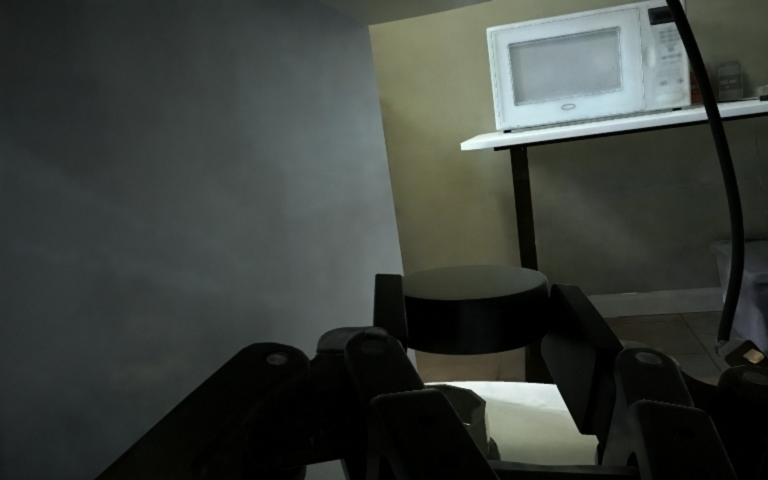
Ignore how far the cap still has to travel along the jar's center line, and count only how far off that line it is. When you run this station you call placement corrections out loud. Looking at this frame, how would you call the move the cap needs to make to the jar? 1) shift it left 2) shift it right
1

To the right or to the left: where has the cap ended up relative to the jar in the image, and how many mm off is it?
To the right, 17 mm

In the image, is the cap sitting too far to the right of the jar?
Yes

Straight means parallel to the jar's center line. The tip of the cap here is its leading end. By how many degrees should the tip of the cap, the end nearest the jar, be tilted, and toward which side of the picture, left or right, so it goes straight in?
3° to the right

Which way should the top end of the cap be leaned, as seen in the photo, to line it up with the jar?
Left
